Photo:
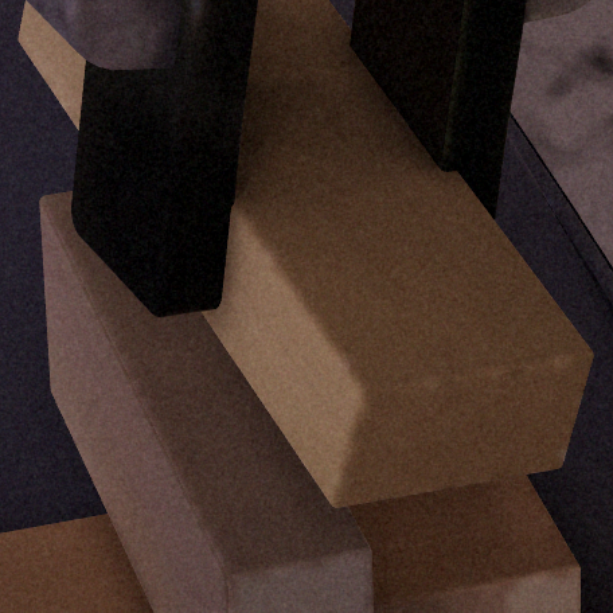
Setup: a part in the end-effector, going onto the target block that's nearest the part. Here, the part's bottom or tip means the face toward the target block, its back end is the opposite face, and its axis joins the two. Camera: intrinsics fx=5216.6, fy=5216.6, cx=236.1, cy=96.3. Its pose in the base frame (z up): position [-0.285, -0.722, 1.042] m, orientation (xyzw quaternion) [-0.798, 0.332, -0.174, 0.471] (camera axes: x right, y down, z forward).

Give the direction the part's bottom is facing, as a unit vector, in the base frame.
[-0.08, 0.23, -0.97]
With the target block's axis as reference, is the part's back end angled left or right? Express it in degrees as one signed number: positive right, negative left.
+12
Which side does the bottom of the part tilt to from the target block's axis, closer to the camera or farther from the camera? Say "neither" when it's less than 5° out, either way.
Farther
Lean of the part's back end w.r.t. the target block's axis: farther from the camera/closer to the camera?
Closer
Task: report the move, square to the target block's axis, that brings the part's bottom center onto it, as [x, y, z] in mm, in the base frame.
[-4.9, 7.6, 0.0]
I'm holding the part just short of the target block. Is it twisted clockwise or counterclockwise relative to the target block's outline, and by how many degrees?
Counterclockwise, 10 degrees.
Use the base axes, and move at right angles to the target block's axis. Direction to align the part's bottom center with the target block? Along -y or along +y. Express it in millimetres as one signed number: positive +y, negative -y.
+7.6
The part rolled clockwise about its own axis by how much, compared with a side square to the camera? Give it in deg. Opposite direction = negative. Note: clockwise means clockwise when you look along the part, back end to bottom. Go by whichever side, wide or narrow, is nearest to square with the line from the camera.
-34
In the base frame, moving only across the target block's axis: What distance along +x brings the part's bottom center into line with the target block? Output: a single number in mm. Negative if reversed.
-4.9
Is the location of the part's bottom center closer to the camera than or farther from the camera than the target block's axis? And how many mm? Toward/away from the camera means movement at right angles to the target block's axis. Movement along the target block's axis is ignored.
2.3 mm closer
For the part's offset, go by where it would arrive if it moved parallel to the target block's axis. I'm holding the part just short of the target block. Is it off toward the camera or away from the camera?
It's off toward the camera.
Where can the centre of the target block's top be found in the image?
x=196, y=360
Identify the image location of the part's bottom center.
x=278, y=247
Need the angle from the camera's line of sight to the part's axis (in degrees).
53
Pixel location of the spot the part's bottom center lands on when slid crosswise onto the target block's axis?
x=190, y=239
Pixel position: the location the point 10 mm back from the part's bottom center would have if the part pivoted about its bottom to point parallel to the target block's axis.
x=275, y=161
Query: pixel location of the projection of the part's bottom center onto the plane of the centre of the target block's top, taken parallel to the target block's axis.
x=283, y=369
